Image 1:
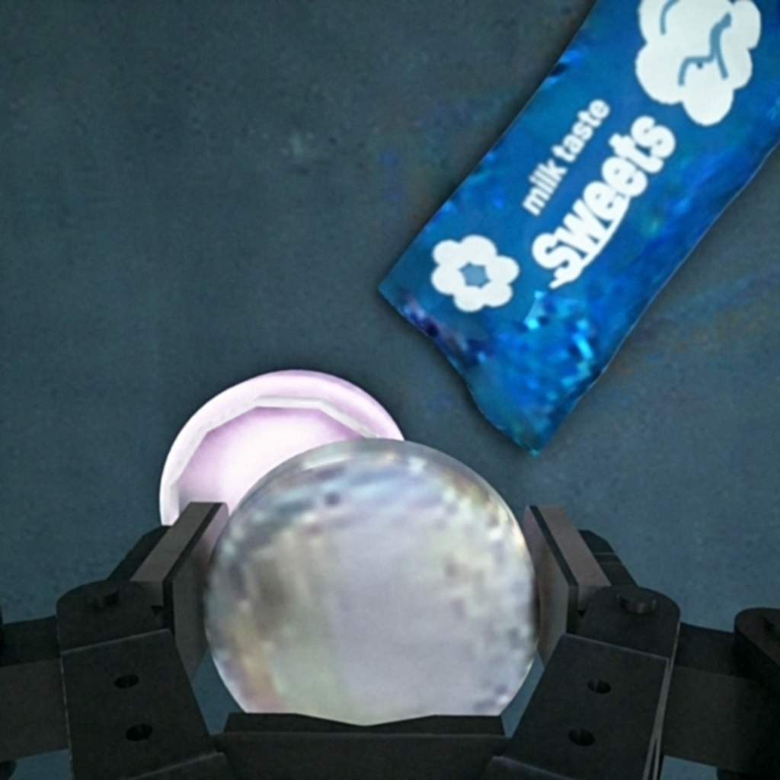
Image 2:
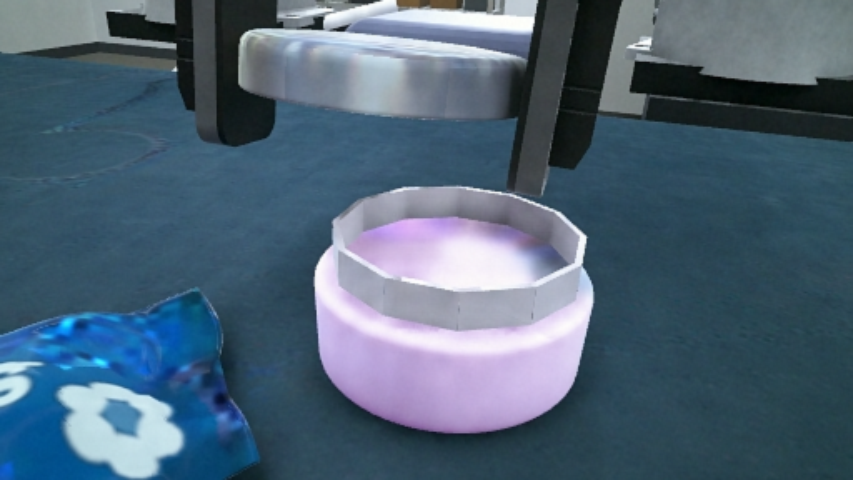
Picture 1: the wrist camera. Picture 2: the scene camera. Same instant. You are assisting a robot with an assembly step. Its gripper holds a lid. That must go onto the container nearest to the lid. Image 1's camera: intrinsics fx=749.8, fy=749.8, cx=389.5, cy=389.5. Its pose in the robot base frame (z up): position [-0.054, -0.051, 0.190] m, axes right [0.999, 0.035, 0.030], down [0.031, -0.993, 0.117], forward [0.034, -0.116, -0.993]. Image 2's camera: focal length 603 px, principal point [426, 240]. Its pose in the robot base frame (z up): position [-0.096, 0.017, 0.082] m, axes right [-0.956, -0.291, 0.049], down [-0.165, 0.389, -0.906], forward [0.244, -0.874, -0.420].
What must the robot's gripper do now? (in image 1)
Swing the lid's rear end 6 degrees closer to the camera, pivoting on its leading end. Move the lid 20 mm left and 3 mm closer to the camera. Then guide it straight on.

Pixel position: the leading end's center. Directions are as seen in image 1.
[372, 591]

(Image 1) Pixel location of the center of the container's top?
[284, 520]

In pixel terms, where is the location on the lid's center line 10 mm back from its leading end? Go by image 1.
[371, 619]

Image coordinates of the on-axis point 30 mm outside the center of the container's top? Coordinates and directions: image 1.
[266, 569]

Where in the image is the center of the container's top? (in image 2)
[459, 228]

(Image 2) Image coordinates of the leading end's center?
[386, 96]

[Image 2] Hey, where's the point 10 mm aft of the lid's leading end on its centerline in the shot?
[389, 46]

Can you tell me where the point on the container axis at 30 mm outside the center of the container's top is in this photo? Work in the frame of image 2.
[470, 86]

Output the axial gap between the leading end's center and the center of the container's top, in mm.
25

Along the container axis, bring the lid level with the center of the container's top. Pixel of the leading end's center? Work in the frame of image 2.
[383, 205]

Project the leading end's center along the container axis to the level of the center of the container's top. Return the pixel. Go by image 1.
[372, 548]

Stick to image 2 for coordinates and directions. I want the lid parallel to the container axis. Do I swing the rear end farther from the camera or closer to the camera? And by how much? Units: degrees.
5 degrees closer

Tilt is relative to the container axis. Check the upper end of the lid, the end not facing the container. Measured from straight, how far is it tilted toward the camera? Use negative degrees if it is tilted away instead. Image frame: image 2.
-5°
